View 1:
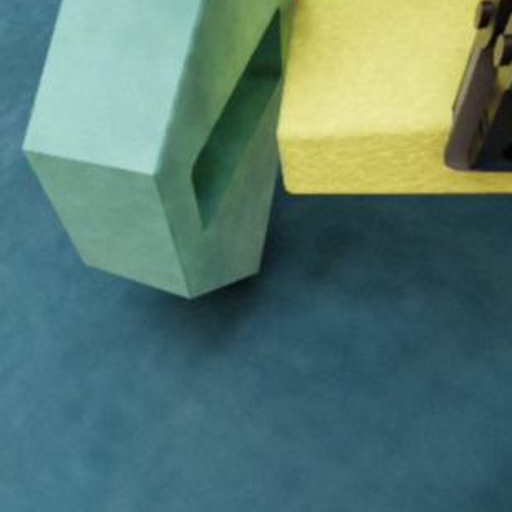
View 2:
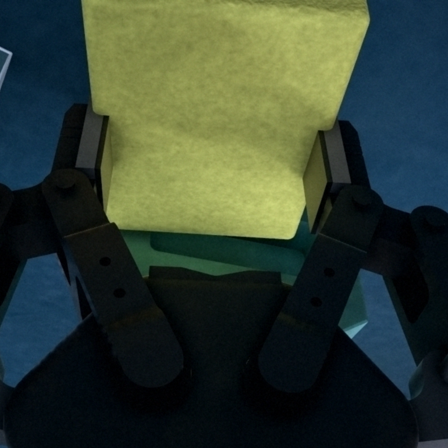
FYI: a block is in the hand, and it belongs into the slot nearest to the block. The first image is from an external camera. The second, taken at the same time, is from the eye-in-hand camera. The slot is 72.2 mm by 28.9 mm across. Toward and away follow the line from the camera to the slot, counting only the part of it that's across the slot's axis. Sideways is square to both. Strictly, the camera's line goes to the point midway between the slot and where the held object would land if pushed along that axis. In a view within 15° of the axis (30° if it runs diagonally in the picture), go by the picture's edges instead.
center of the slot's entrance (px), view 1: (242,116)
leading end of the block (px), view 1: (291,84)
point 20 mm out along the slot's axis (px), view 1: (313,124)
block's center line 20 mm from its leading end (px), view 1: (365,77)
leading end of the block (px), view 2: (201,207)
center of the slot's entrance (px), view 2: (241,236)
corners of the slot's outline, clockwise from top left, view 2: (154,190), (322,225), (329,282), (149,249)
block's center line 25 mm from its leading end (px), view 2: (206,165)
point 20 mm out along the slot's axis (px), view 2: (259,204)
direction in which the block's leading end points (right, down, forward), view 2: [-0.08, 0.56, 0.82]
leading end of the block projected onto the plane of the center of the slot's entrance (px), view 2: (195,221)
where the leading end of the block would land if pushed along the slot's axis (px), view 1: (264,82)
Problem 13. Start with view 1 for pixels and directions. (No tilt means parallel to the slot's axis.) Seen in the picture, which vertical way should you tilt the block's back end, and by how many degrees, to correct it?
Down, 11°
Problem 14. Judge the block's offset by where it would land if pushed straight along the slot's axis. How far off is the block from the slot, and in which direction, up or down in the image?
10.7 mm up
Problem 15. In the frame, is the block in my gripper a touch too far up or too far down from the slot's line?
up
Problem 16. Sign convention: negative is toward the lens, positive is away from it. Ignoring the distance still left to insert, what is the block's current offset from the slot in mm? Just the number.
16.0
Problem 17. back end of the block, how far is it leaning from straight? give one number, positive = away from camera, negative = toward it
+6°
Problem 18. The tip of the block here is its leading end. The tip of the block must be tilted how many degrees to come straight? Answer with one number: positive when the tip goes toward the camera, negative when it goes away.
-6°
